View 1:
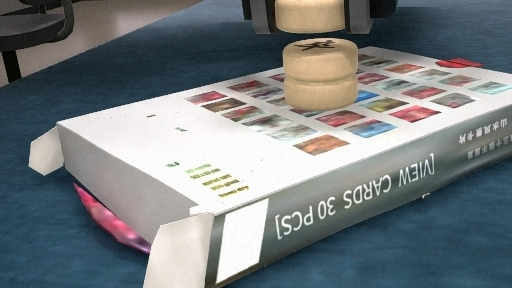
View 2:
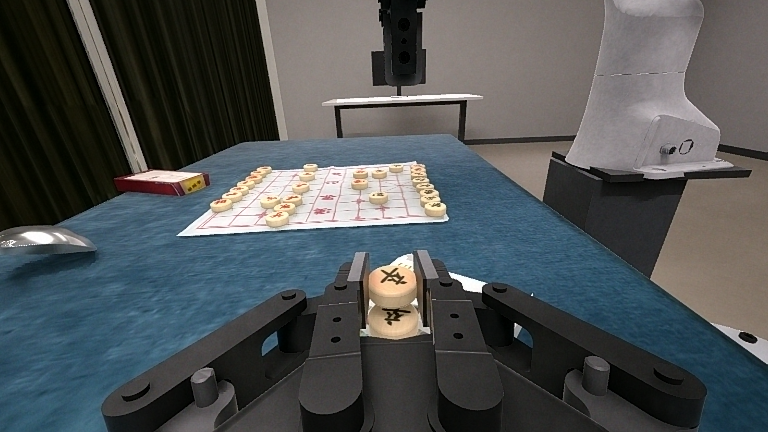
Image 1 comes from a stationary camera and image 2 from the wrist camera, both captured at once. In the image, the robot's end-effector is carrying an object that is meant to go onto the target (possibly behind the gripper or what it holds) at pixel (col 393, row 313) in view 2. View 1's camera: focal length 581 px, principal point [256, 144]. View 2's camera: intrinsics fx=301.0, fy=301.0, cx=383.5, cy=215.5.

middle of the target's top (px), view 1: [319, 45]
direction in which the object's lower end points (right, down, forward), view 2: [0.04, 0.92, 0.40]

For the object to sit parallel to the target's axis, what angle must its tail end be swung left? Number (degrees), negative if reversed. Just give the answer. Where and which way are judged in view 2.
0
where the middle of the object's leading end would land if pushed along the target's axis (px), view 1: [315, 49]

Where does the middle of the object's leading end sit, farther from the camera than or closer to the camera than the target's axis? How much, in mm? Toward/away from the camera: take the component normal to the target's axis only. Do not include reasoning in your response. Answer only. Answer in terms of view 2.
farther, 6.0 mm

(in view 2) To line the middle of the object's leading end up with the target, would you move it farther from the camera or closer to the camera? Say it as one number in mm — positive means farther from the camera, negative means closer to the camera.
-6.0
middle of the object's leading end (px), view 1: [314, 26]
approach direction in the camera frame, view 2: [0.04, 0.91, 0.40]
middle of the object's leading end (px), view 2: [392, 293]
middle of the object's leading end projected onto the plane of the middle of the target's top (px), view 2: [393, 305]
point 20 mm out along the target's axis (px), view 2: [392, 280]
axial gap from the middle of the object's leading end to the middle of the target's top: 7.7 mm

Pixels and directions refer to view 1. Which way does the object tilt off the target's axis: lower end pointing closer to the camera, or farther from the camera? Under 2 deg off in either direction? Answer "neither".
neither
